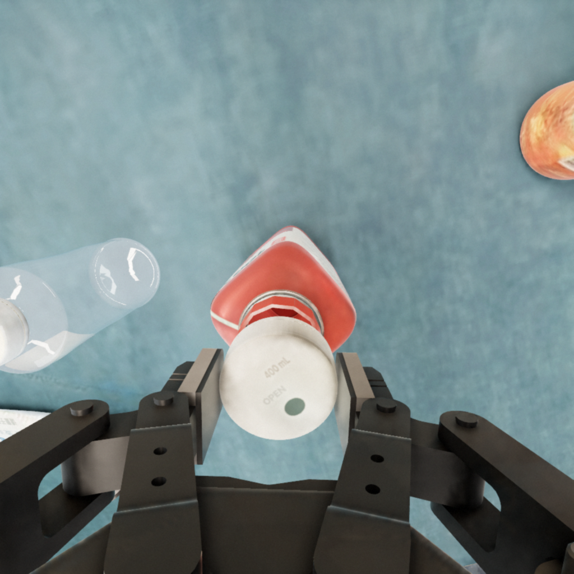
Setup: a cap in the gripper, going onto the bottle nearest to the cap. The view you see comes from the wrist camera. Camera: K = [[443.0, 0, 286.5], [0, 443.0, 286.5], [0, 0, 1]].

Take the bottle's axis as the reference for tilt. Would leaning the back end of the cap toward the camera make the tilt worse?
No

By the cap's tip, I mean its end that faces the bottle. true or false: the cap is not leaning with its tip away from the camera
true

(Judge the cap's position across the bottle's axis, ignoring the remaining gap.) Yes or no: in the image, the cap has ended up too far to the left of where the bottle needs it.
No

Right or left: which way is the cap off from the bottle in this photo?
It's off to the right.

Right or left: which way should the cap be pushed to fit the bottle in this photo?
It should be pushed to the left.

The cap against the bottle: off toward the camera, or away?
away

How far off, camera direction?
3.0 mm too far from the camera.

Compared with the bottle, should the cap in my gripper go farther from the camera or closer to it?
It should go closer to the camera.
